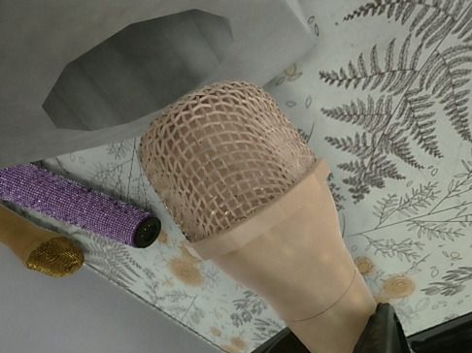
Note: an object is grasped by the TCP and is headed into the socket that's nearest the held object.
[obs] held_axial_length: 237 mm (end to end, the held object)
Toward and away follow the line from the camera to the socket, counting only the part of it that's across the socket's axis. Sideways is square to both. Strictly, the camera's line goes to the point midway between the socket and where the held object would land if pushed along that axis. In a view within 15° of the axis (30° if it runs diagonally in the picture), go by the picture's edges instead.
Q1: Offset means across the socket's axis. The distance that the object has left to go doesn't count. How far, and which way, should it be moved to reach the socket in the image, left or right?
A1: 4.2 mm left

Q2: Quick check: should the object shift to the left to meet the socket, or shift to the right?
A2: It should shift to the left.

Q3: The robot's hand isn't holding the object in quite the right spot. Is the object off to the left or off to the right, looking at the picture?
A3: It's off to the right.

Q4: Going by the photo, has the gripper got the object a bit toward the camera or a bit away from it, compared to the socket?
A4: A bit toward the camera, 4.4 mm.
